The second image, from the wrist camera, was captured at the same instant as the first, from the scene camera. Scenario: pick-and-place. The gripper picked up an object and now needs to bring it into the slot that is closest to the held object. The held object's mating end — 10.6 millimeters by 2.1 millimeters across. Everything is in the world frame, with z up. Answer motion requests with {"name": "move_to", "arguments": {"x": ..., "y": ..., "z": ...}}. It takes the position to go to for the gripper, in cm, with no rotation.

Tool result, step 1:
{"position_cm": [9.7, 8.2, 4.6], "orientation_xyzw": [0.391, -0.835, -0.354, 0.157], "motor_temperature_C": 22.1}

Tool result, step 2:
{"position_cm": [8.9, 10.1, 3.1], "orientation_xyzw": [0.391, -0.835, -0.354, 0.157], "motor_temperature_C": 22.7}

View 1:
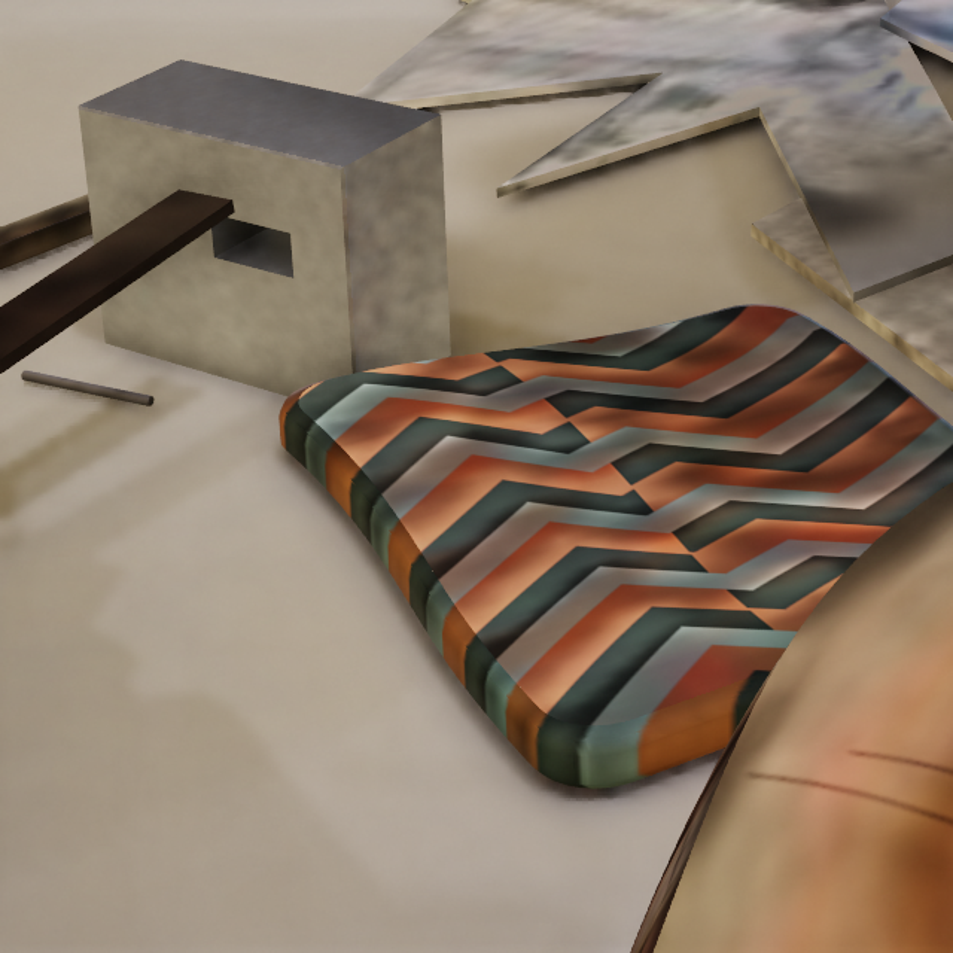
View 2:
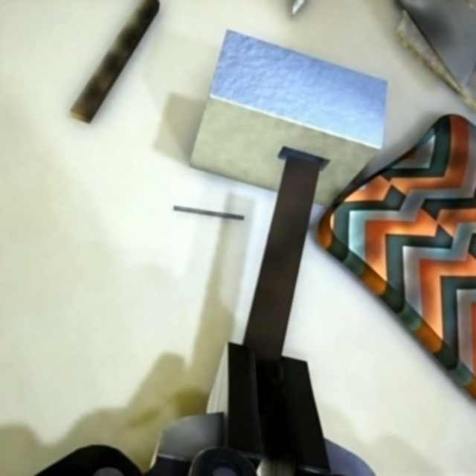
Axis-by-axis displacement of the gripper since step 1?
[-0.8, 1.9, -1.5]

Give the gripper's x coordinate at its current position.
8.9 cm

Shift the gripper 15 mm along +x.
{"name": "move_to", "arguments": {"x": 10.4, "y": 10.1, "z": 3.1}}
